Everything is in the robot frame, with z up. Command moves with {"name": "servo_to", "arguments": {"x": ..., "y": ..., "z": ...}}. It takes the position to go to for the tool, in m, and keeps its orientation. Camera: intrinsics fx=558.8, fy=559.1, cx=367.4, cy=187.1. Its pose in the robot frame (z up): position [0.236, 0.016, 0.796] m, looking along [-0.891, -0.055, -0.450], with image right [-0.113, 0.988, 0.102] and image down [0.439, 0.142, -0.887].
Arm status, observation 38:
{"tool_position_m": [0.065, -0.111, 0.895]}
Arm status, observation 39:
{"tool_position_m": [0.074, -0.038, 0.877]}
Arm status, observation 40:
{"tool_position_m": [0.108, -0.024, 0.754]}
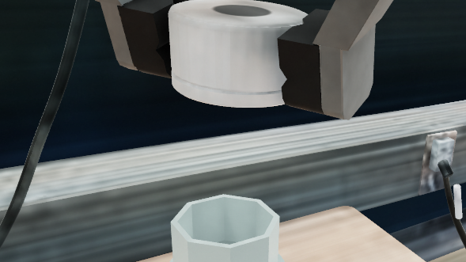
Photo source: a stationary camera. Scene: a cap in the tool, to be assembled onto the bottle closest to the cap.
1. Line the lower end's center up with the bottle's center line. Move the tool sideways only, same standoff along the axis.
{"name": "servo_to", "arguments": {"x": 0.117, "y": -0.025, "z": 0.754}}
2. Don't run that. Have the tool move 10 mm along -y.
{"name": "servo_to", "arguments": {"x": 0.108, "y": -0.034, "z": 0.754}}
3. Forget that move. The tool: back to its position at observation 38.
{"name": "servo_to", "arguments": {"x": 0.065, "y": -0.111, "z": 0.895}}
